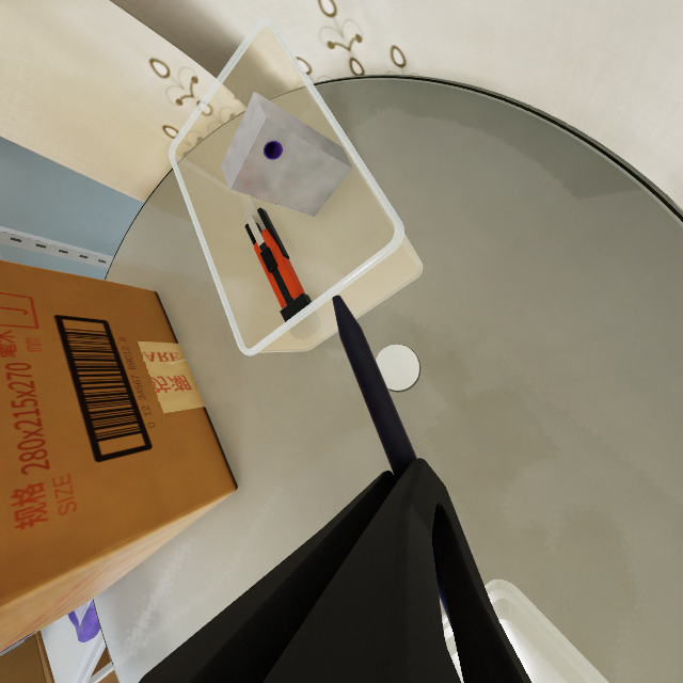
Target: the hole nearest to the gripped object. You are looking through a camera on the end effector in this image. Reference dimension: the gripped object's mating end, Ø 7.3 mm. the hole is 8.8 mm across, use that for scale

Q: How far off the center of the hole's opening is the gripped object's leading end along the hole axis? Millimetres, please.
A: 90.3 mm

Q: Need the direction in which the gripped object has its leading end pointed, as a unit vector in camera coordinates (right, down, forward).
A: [-0.35, -0.88, 0.34]

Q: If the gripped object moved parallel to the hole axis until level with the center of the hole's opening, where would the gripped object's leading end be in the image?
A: (271, 146)

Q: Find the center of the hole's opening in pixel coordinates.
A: (273, 150)

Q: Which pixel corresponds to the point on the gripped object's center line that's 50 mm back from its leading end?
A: (380, 405)

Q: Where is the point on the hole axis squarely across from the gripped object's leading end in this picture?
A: (335, 297)

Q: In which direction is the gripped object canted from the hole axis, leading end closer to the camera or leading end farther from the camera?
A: Farther

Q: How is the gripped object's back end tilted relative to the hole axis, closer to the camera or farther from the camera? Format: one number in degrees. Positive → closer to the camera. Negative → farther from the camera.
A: 4.6

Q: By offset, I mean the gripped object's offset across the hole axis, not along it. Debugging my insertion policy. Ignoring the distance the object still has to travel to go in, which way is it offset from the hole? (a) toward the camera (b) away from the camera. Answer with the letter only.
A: a

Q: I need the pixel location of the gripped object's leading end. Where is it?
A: (335, 295)

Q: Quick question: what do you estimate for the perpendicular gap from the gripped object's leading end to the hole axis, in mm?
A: 2.3 mm
